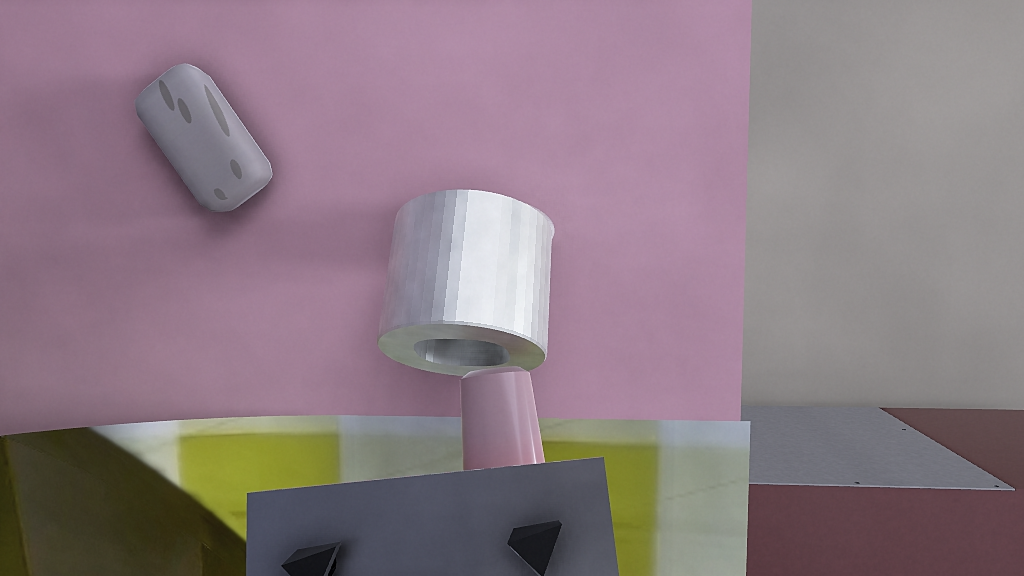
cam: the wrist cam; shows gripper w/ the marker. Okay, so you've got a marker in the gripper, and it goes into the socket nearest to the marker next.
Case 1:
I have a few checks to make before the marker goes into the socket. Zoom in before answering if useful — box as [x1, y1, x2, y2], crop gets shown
[350, 280, 640, 570]
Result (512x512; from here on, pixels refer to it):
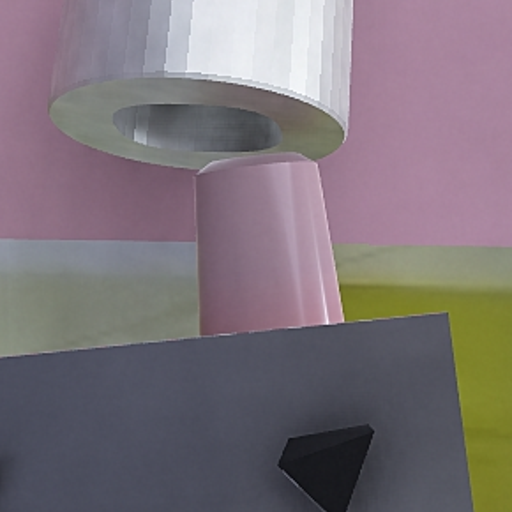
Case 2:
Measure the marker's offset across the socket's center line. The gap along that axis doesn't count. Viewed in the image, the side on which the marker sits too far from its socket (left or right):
Right
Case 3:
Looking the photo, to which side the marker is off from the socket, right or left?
Right
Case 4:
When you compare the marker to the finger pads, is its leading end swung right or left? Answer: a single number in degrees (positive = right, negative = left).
-1
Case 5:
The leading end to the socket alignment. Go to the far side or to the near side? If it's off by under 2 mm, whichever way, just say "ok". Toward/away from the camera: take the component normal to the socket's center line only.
far side
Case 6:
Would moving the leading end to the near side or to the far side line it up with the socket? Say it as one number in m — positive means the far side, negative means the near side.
0.0032
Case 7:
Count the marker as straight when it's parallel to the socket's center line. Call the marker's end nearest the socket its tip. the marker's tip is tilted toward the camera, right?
yes
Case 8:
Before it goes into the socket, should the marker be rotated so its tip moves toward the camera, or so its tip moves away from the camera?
It should be rotated so its tip moves away from the camera.
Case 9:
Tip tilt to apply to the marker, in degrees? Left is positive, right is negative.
-10°
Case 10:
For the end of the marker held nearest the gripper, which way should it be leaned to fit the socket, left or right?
left
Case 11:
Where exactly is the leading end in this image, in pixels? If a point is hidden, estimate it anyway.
(254, 160)
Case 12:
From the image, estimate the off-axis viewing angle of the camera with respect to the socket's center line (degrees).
72°
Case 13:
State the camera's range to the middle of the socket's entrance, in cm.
15.3 cm
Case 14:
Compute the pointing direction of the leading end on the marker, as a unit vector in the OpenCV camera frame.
[-0.11, -0.96, 0.24]
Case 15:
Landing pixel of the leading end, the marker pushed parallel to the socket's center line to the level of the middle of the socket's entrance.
(257, 126)
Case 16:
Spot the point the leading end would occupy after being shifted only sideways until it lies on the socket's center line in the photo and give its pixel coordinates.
(194, 162)
